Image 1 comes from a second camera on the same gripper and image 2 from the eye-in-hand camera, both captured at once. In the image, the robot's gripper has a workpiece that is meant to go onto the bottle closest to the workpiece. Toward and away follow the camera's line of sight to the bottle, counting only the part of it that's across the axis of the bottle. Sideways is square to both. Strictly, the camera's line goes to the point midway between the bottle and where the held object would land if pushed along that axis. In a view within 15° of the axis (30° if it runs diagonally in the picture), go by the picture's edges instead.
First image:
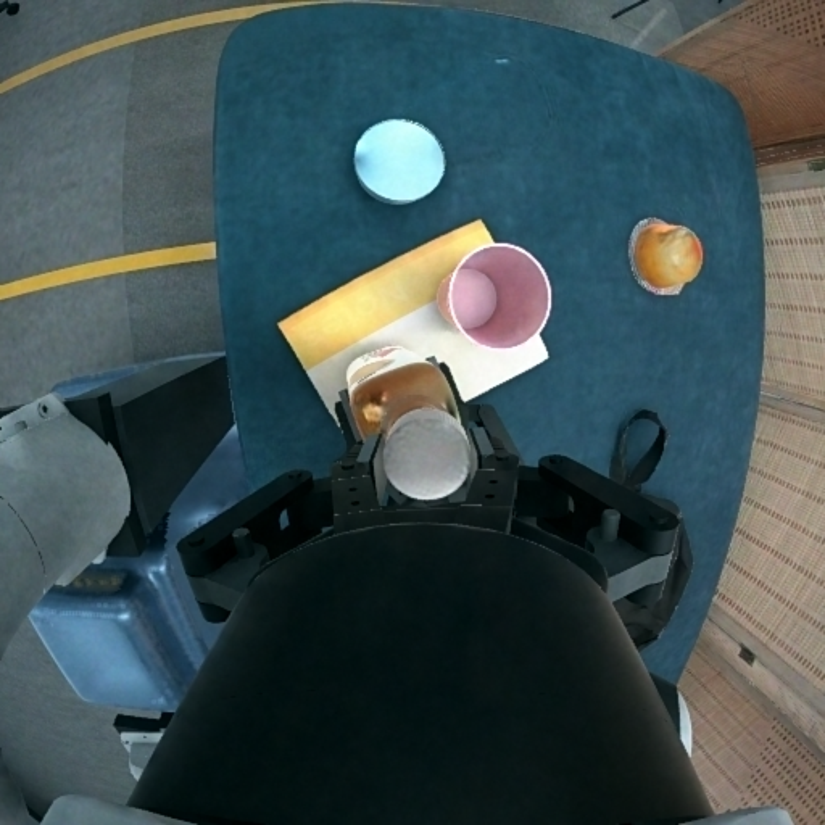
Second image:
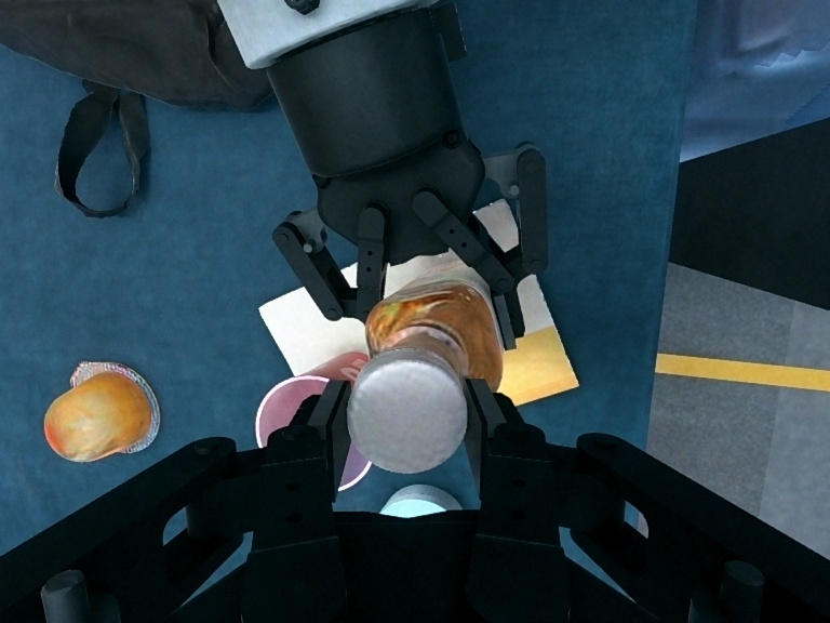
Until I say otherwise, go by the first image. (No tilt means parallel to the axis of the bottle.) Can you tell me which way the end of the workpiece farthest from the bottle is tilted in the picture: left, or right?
Left
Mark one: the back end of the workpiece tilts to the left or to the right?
left
